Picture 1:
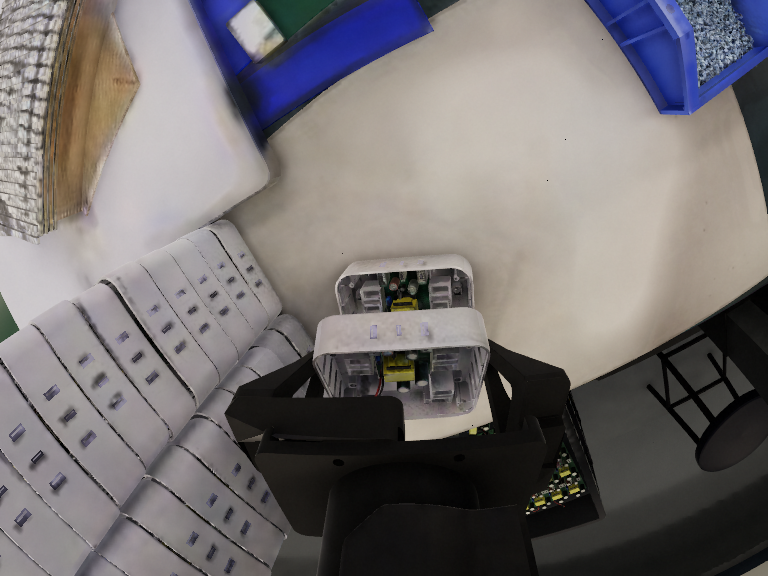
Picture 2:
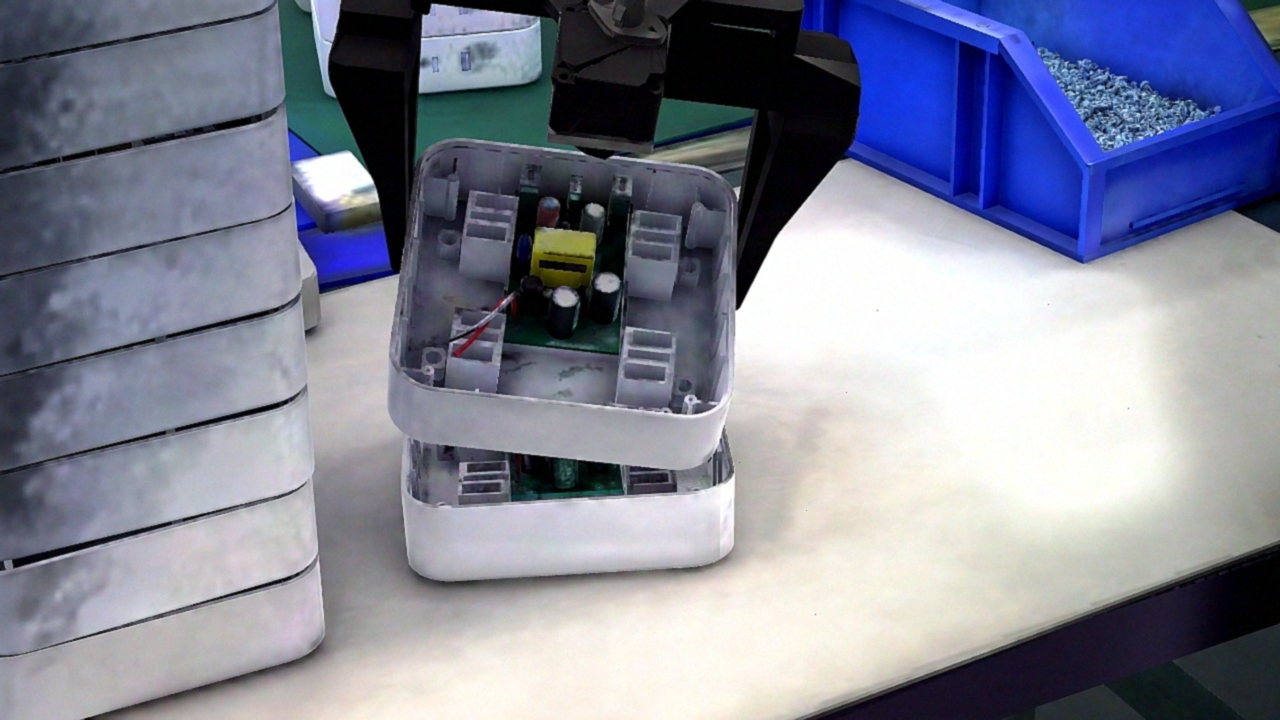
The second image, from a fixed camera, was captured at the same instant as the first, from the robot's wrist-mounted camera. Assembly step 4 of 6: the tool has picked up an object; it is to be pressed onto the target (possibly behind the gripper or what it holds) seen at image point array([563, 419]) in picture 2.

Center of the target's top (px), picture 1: (408,332)
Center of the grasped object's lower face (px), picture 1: (403,356)
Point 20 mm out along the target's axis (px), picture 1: (404,348)
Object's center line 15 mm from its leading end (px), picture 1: (403,377)
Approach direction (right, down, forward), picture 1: [0.19, -0.42, 0.89]
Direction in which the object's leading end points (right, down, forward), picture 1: [0.00, -0.74, 0.67]
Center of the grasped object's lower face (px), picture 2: (561,327)
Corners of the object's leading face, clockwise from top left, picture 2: (417,189), (725,225), (718,476), (381,439)
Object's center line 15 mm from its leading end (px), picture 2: (567,293)
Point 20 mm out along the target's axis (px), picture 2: (560,358)
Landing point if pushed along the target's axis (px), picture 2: (565,418)
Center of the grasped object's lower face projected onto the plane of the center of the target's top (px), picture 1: (409,332)
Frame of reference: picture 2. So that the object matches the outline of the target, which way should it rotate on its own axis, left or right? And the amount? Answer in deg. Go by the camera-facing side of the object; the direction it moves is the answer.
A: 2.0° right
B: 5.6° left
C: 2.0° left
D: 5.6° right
D
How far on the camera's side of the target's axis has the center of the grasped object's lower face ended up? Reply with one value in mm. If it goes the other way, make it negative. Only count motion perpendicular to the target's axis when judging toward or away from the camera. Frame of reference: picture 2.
0
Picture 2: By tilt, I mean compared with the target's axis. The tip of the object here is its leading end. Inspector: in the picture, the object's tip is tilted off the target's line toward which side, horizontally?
Left
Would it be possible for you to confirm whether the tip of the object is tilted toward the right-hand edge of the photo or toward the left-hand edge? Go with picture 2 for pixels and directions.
It is tilted toward the left-hand edge.
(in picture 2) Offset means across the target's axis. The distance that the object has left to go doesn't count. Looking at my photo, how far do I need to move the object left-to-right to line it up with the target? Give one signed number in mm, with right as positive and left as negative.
-1 mm
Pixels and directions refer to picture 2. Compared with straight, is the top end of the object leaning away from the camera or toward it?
Toward
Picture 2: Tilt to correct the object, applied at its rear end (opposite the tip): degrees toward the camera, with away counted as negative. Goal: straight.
-24.2°
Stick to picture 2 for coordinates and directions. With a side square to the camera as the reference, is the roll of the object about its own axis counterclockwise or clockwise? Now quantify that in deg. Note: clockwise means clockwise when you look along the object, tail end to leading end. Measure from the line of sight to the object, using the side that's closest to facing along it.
2.9° counterclockwise
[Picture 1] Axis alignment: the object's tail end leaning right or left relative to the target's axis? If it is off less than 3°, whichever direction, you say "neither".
Right
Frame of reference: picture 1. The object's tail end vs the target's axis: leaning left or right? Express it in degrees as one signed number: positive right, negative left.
+13.9
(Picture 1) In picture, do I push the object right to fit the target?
No
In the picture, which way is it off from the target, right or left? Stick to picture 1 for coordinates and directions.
right
